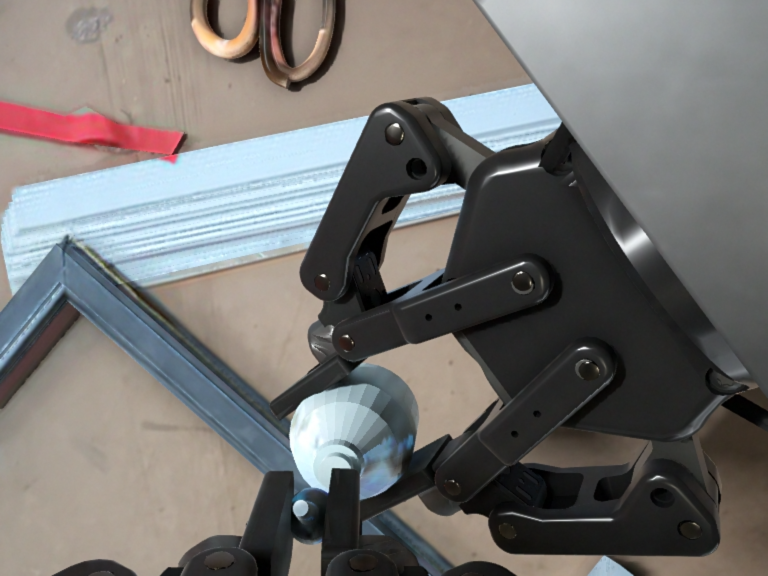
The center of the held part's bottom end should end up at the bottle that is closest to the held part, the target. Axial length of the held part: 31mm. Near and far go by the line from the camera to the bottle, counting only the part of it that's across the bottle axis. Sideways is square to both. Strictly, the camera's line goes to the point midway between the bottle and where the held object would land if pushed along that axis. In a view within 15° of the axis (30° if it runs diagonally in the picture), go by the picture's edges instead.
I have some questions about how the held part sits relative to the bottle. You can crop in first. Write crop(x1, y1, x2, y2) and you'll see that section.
crop(240, 396, 420, 576)
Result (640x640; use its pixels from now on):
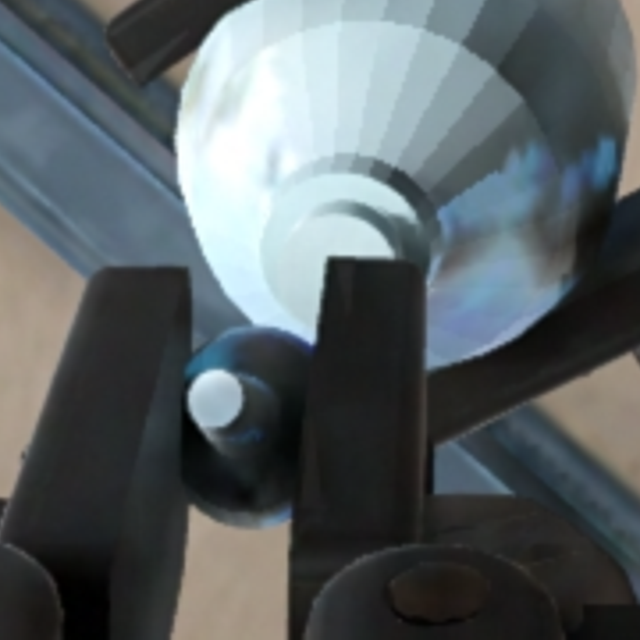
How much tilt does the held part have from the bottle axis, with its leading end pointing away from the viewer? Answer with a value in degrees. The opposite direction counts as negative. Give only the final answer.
24
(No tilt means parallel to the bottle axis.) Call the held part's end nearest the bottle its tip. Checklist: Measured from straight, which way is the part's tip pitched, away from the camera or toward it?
The tip is pitched 24° away from the camera.
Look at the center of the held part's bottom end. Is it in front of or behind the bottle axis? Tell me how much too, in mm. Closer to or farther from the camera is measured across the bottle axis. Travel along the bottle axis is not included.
behind, 6.7 mm
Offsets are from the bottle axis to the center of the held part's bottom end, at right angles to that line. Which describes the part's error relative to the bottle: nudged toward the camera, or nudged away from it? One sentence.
It's nudged away from the camera.
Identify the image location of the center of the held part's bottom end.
(254, 425)
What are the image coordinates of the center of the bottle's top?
(337, 274)
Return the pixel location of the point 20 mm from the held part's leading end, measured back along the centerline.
(227, 403)
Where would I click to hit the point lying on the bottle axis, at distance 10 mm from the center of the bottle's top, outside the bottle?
(318, 318)
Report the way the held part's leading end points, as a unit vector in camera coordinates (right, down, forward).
[-0.02, 0.38, 0.92]
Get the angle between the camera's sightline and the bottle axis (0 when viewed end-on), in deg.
19°
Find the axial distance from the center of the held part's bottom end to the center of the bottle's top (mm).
15.0 mm
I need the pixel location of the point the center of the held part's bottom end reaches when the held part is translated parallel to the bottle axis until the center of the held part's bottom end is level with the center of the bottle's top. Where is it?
(288, 349)
